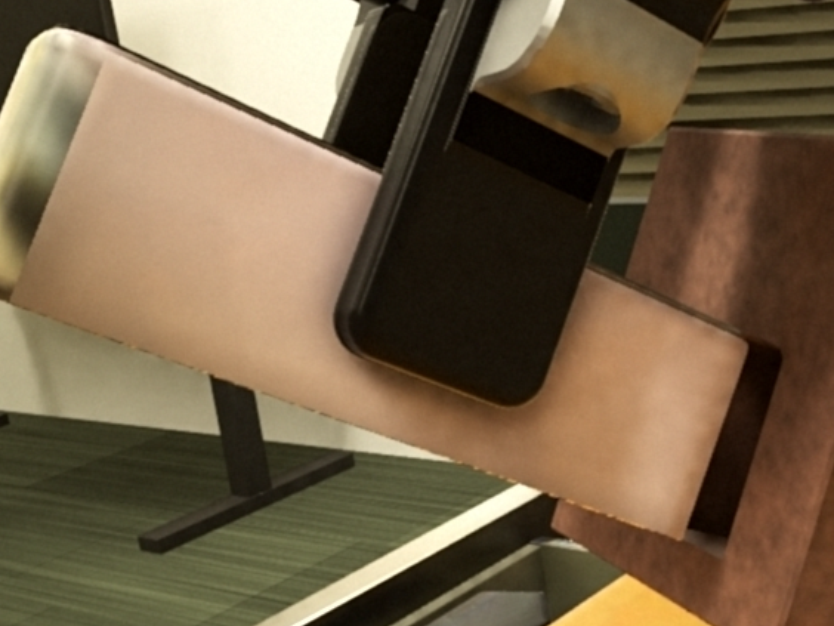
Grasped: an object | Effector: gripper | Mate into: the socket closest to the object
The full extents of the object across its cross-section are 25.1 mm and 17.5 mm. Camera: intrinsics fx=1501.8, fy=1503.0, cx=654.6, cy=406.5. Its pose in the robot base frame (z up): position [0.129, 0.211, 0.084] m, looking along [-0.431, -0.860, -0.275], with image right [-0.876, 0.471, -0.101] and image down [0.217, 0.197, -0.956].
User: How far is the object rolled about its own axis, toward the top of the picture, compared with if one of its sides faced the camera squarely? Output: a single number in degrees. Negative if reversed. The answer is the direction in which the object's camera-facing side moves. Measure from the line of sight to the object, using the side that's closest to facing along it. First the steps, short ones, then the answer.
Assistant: Across its leading end, its midline runs from x=658, y=533 to x=727, y=336
Square to the camera, that would run from x=654, y=531 to x=732, y=337
So it's rolled about 5° toward the top of the picture
=> 5

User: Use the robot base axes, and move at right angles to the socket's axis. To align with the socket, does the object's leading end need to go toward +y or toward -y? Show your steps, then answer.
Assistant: Move toward the bottom of the picture ≈ -0.3 mm, along [0.44, 0.08, -0.90]
Move away from the viewer ≈ 2.1 mm, along [0.04, -1.00, -0.07]
y: -0.3 × 0.08 + 2.1 × -1.0 = -2.1 mm
=> -y

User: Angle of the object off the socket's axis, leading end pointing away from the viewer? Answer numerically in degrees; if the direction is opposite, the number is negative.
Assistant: 0

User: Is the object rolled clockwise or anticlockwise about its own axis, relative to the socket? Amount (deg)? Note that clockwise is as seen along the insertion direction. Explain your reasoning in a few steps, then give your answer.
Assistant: Across its leading end, its midline runs from x=658, y=533 to x=727, y=336
Matched to the socket, that would run from x=654, y=531 to x=732, y=337
So it's rolled about 5° anticlockwise
=> 5° anticlockwise

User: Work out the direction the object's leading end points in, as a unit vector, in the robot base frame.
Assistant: [-0.85, 0.01, -0.53]

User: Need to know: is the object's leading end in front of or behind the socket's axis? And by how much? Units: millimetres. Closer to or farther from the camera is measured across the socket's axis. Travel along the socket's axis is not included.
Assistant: 2.1 mm in front

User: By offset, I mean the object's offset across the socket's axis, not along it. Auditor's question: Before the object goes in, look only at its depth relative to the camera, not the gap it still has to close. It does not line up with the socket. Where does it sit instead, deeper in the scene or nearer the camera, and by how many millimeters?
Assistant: Nearer the camera, 2.1 mm

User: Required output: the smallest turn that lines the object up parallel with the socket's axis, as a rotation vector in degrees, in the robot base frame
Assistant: [0, 6, 0]

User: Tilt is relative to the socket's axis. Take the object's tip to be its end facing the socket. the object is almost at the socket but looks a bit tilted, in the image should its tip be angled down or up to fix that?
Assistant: its tip should be angled up.

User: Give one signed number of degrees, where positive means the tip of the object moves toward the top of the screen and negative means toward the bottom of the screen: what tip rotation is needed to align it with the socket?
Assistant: 6
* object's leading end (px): x=693, y=434
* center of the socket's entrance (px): x=714, y=436
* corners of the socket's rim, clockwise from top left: x=707, y=323, x=787, y=345, x=722, y=560, x=648, y=520
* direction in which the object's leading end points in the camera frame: [0.80, 0.33, 0.51]
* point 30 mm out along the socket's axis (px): x=493, y=378
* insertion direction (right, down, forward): [0.83, 0.22, 0.51]
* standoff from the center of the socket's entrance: 4.4 mm
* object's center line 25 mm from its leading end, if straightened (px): x=505, y=385
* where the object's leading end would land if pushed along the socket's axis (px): x=723, y=442
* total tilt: 6°
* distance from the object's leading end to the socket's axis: 2.2 mm
